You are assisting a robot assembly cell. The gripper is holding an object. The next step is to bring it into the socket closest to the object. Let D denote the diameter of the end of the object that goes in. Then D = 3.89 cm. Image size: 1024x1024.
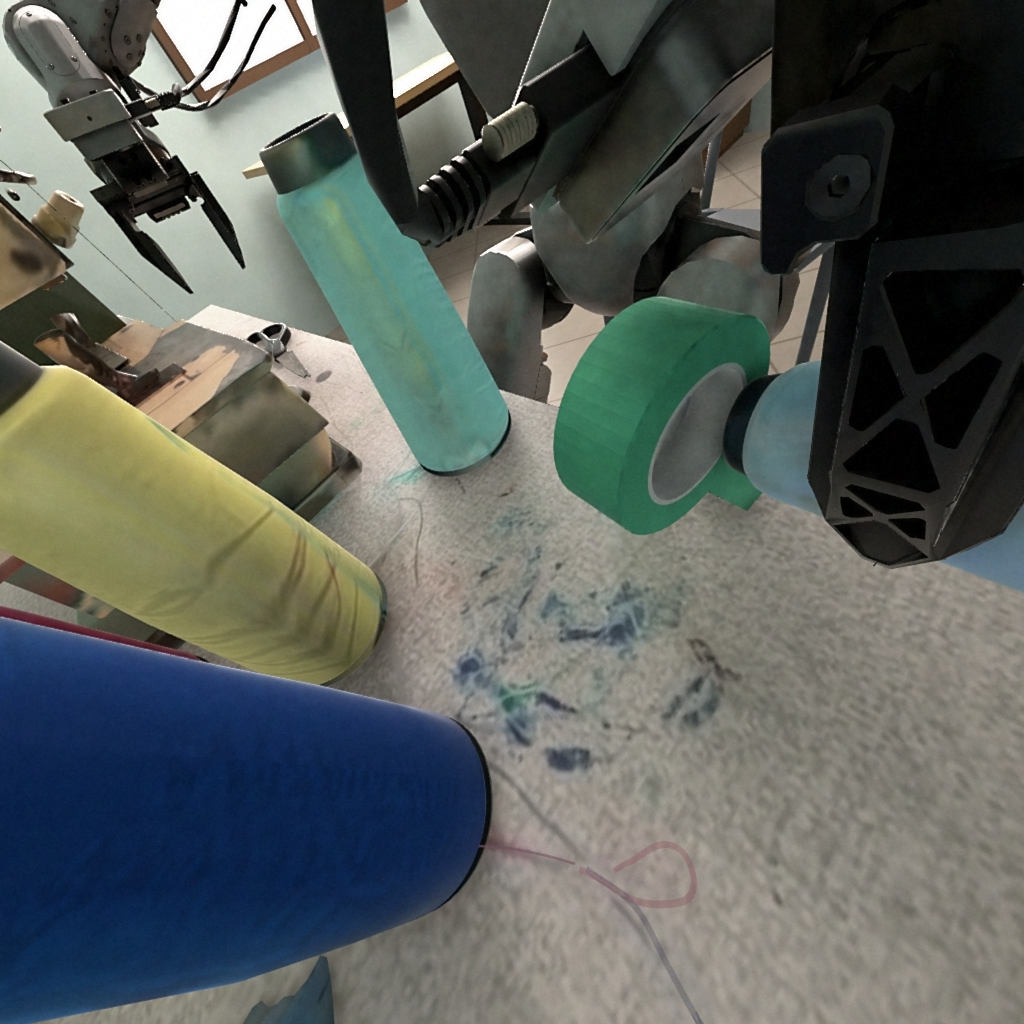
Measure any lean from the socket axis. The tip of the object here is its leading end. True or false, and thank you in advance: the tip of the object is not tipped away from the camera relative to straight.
False

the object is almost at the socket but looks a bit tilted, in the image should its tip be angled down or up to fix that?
its tip should be angled up.

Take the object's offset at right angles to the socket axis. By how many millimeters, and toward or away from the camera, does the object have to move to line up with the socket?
19.5 mm toward the camera.

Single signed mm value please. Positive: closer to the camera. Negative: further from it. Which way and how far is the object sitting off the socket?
-19.5

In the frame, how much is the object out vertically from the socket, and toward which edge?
9.2 mm, toward the top edge

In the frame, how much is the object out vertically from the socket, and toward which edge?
9.2 mm, toward the top edge

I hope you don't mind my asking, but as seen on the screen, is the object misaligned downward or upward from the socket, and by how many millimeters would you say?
Upward, 9.2 mm
